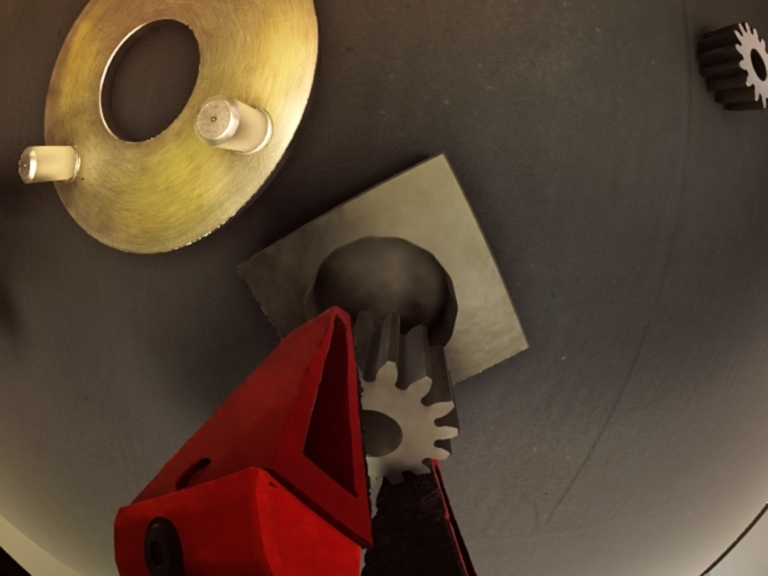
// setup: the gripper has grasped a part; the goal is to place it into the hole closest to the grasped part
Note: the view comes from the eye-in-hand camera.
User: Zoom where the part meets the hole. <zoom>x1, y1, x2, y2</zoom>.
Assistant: <zoom>230, 170, 550, 490</zoom>
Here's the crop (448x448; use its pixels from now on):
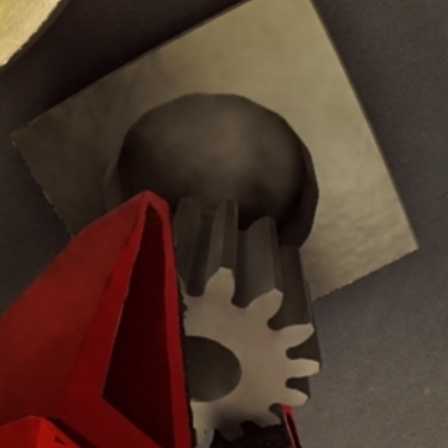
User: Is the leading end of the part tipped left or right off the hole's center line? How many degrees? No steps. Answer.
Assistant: Right, 3.0°
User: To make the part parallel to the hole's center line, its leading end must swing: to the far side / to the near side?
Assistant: Far side
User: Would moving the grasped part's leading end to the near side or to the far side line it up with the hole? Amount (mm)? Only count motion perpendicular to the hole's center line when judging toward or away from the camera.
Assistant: Near side, 17.4 mm
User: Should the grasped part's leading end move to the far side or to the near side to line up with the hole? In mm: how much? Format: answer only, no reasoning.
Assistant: Near side, 17.4 mm
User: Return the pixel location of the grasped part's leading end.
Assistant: [205, 286]
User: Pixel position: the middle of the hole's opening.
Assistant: [210, 200]
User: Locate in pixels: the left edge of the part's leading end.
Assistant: [107, 277]
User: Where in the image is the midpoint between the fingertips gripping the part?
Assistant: [212, 299]
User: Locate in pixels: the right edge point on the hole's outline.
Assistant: [318, 204]
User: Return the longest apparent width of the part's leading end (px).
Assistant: 198 px
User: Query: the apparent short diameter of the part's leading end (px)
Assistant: 163 px
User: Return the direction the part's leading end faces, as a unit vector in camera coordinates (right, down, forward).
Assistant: [0.06, -0.34, 0.94]
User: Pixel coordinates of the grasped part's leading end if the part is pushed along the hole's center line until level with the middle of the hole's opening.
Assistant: [206, 274]
